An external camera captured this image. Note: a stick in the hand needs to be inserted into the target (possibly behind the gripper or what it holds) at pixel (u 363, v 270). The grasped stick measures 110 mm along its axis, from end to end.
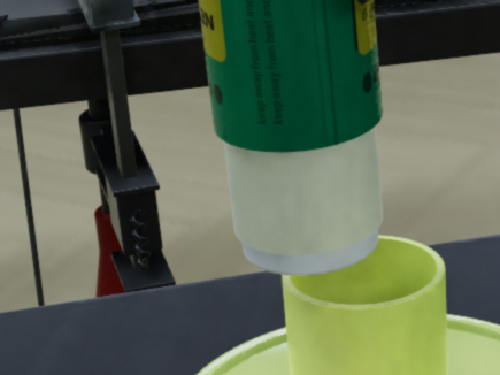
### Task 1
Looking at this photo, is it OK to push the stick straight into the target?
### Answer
No. Move the stick 9 mm to the right and 8 mm away from the viewer. Then guide it straight in.
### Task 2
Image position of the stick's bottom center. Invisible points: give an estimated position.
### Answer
x=310, y=246
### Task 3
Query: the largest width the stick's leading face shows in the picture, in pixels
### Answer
136
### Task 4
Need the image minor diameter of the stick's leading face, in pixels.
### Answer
59
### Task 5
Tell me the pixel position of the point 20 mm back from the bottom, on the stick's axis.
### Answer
x=300, y=145
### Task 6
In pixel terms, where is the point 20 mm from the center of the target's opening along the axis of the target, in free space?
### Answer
x=357, y=172
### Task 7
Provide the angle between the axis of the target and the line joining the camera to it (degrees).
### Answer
63
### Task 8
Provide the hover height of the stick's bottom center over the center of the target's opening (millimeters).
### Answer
9
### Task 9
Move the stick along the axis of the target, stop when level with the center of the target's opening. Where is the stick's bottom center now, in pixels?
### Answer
x=314, y=292
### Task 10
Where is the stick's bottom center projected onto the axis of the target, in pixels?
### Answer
x=360, y=225
